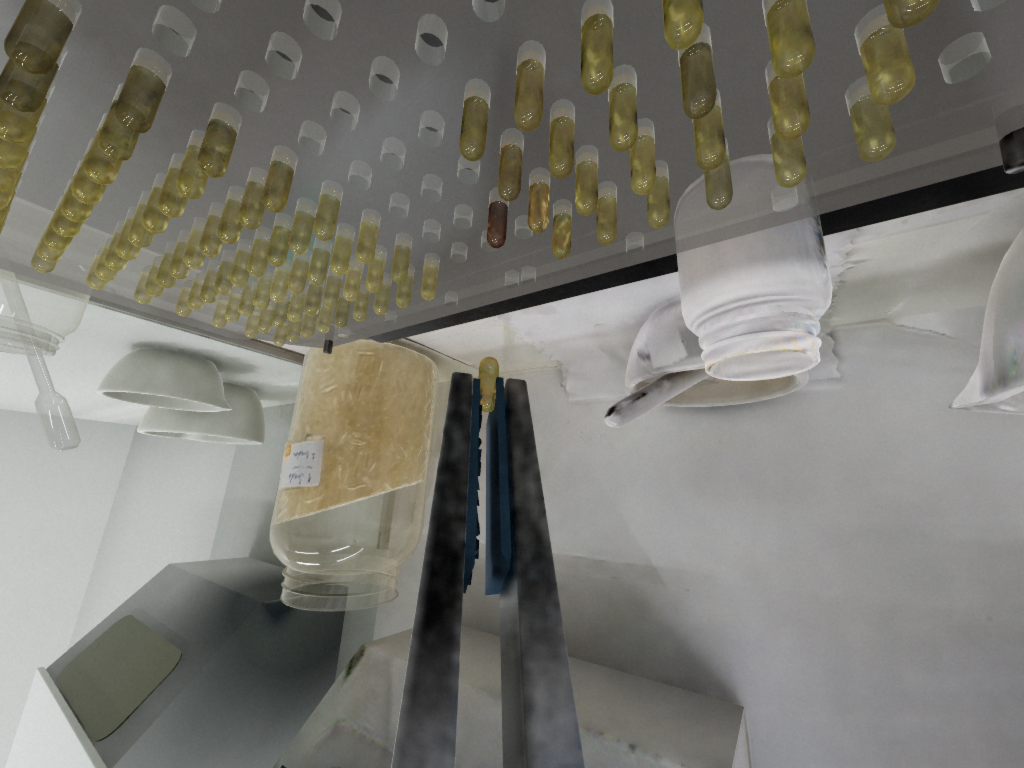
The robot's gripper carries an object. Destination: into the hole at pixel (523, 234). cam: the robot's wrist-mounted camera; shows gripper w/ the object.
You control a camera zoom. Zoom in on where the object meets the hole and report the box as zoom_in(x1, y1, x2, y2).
zoom_in(320, 110, 680, 470)
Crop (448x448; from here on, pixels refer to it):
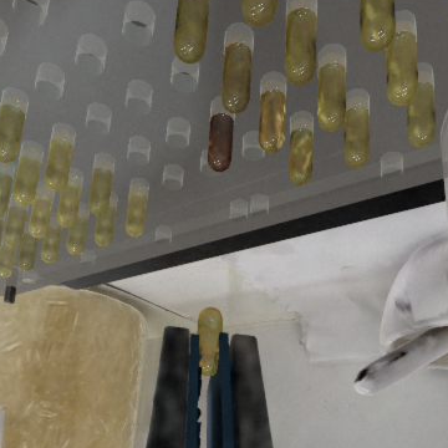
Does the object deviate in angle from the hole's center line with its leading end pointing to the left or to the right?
left
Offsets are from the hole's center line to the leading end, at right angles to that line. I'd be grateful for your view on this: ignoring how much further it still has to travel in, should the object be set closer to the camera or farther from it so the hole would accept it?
farther
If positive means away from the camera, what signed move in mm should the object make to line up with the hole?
+5 mm
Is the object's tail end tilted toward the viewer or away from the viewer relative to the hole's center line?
toward
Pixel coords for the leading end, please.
[210, 309]
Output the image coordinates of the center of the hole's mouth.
[253, 154]
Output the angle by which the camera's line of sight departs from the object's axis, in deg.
47.9 degrees
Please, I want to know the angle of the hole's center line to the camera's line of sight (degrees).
53.7 degrees
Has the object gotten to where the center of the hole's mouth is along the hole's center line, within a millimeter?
no
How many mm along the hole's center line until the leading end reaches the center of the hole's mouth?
49 mm
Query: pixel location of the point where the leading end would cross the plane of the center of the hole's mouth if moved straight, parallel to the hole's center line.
[222, 141]
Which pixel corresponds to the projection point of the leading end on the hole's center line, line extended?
[244, 317]
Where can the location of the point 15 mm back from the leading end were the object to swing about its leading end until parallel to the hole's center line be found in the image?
[206, 368]
